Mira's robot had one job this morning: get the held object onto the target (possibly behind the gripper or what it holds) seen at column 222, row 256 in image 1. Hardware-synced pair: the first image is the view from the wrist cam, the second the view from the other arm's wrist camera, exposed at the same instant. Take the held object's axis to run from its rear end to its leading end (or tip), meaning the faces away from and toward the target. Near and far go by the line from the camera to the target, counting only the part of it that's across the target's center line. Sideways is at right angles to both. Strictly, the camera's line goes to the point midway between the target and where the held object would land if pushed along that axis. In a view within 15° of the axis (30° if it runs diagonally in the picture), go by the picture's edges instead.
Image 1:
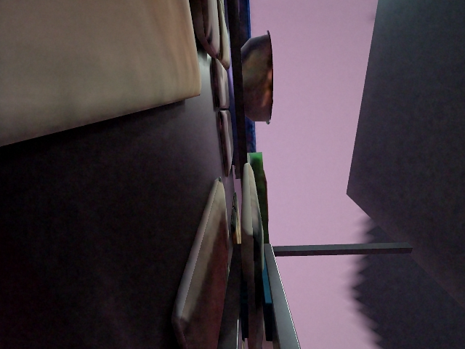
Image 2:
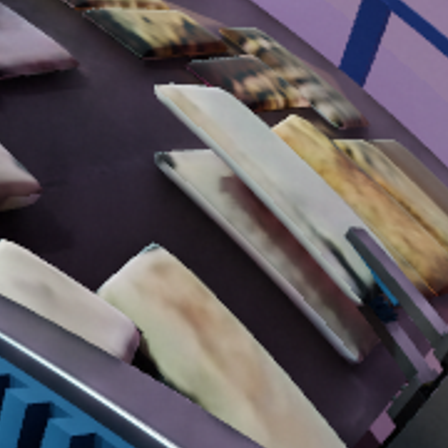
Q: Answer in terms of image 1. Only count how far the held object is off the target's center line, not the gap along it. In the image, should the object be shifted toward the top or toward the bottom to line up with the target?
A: Toward the bottom
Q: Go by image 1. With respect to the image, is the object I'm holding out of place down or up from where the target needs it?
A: up
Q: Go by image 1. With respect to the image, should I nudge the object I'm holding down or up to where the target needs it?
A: down
